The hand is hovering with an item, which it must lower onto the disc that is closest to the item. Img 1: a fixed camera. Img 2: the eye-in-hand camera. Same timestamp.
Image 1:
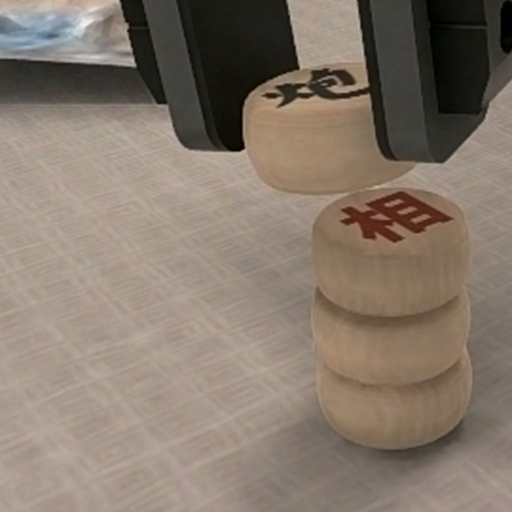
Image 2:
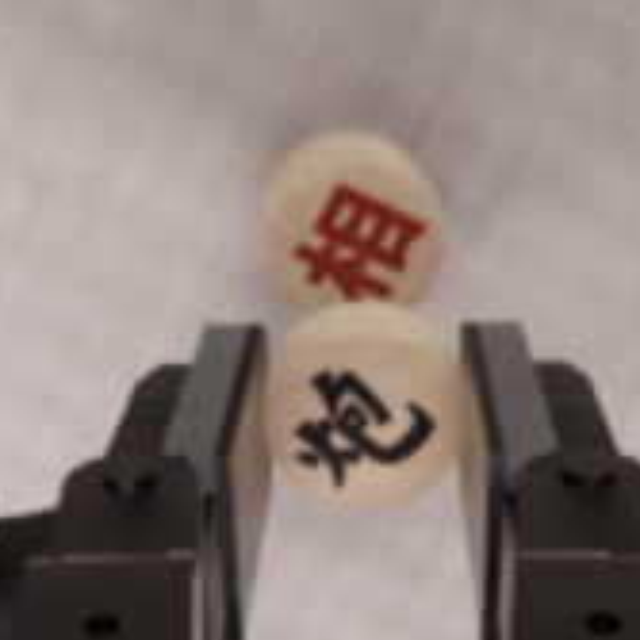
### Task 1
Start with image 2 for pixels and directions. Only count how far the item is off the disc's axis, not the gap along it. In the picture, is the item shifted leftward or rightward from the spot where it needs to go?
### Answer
It's shifted leftward.
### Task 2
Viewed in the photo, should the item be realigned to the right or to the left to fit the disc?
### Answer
Right
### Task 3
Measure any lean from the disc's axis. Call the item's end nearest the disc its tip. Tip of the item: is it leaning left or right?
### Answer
Right.
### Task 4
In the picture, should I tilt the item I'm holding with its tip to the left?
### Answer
Yes
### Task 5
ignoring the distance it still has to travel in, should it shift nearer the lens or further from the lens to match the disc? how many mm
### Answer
nearer the lens, 12.7 mm
